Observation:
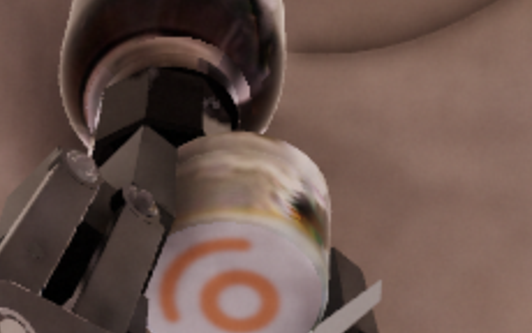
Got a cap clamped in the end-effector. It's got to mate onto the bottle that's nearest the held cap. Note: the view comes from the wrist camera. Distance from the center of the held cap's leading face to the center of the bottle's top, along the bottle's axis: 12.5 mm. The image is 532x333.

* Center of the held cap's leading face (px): [236, 210]
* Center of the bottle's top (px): [157, 179]
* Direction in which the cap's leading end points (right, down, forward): [0.00, -0.46, 0.89]
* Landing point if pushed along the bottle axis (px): [234, 166]
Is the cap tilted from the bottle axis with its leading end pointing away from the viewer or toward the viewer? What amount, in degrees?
Away, 1.1 deg
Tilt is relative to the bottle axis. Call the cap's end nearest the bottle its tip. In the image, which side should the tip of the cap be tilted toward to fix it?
Left
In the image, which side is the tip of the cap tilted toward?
Right
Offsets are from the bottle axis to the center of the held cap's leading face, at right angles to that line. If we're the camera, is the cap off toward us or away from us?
toward us
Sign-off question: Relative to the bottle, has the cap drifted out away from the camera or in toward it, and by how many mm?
In toward the camera, 3 mm
